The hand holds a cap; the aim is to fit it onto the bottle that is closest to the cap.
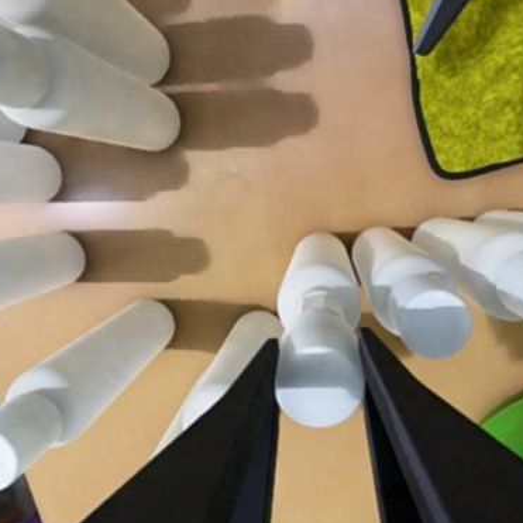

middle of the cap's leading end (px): [319, 346]
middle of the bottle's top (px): [319, 333]
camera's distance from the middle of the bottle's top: 13.1 cm
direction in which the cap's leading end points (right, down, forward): [0.00, -0.23, 0.97]
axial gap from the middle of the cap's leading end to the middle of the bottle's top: 7 mm
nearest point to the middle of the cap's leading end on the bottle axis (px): [319, 341]
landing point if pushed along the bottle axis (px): [319, 337]

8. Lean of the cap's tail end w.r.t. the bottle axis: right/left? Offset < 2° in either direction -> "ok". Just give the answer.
ok

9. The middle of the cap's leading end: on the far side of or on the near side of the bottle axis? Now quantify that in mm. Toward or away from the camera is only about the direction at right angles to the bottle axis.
2 mm to the far side

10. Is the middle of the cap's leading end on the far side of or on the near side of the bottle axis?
far side

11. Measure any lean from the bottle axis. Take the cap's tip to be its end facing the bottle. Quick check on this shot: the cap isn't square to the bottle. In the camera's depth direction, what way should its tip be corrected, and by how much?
Away from the camera, 5°

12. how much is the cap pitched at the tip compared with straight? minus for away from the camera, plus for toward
+5°
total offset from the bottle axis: 2 mm
